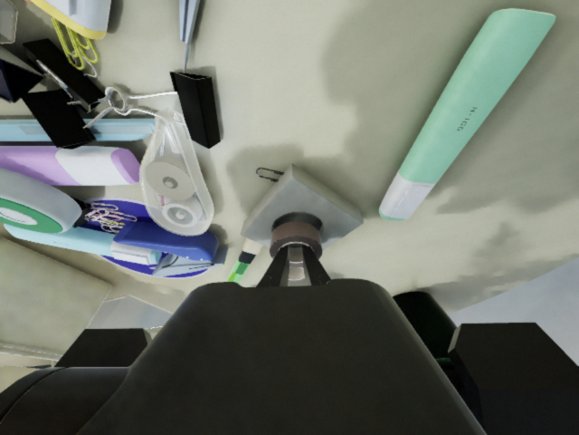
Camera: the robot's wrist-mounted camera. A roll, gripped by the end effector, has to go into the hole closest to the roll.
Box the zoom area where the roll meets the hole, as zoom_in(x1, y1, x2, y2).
zoom_in(230, 160, 340, 270)
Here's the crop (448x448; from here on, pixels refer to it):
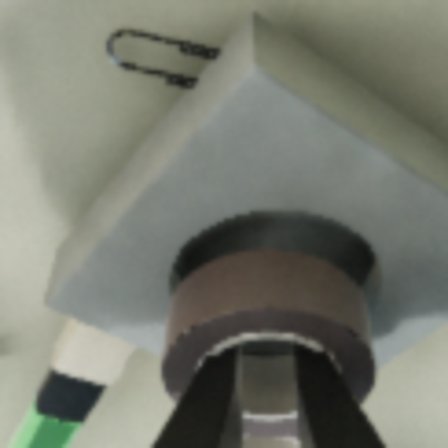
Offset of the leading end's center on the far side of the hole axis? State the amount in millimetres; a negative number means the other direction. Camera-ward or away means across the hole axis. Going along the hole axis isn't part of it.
7.9
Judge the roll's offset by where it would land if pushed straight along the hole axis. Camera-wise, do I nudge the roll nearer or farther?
nearer
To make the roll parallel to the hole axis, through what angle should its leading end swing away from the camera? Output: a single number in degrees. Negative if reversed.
-1.1
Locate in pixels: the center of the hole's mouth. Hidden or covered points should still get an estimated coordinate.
(275, 288)
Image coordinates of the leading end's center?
(267, 319)
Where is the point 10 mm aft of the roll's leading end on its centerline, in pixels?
(268, 359)
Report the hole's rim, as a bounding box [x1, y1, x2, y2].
[169, 210, 382, 353]
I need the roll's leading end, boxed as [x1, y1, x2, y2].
[168, 247, 368, 380]
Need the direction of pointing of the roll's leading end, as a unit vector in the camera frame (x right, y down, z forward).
[0.02, -0.69, 0.73]
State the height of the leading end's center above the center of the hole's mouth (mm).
1.3 mm
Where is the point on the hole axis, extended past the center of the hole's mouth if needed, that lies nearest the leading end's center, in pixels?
(275, 293)
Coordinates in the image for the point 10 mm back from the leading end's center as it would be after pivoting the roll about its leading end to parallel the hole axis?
(268, 359)
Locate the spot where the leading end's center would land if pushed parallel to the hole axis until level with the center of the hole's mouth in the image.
(267, 314)
